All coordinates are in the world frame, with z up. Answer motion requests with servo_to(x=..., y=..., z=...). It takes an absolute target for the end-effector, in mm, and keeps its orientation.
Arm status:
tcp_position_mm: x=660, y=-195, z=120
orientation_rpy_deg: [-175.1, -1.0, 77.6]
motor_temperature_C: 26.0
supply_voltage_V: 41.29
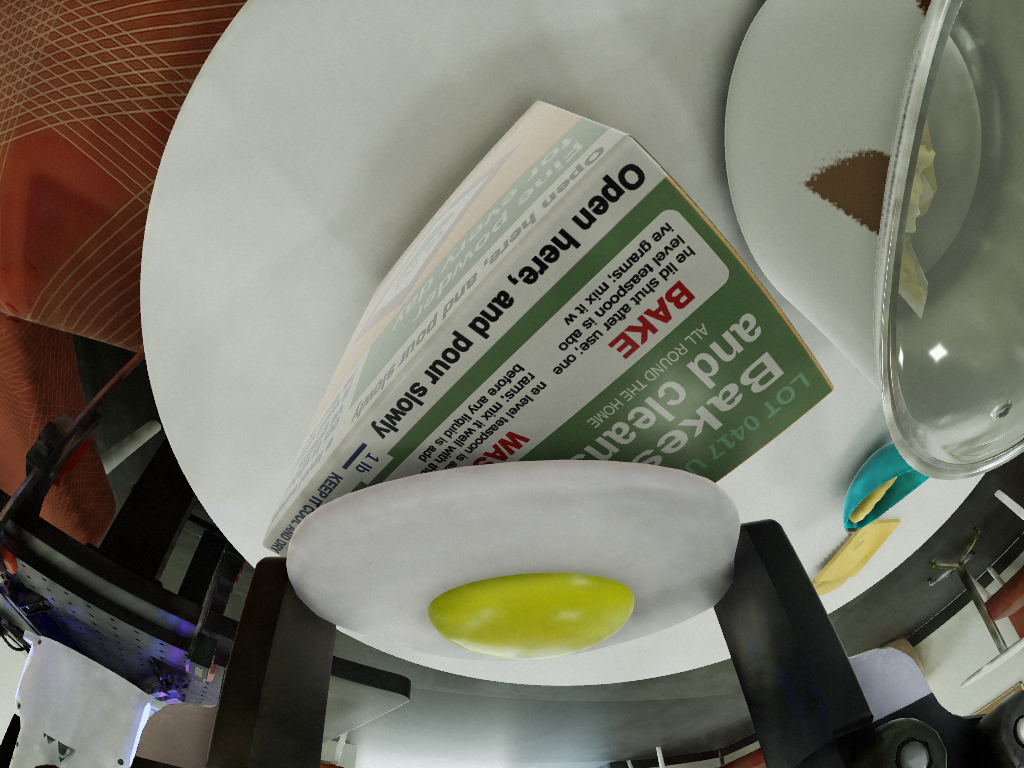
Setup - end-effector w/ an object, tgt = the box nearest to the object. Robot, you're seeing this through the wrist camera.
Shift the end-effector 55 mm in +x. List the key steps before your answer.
Now at x=660, y=-195, z=120
Move by x=55, y=0, z=0
x: 660 + 55 = 715
y: -195 + 0 = -195
z: 120 + 0 = 120
Final answer: servo_to(x=715, y=-195, z=120)
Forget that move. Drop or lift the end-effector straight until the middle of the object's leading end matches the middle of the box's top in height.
servo_to(x=660, y=-195, z=112)
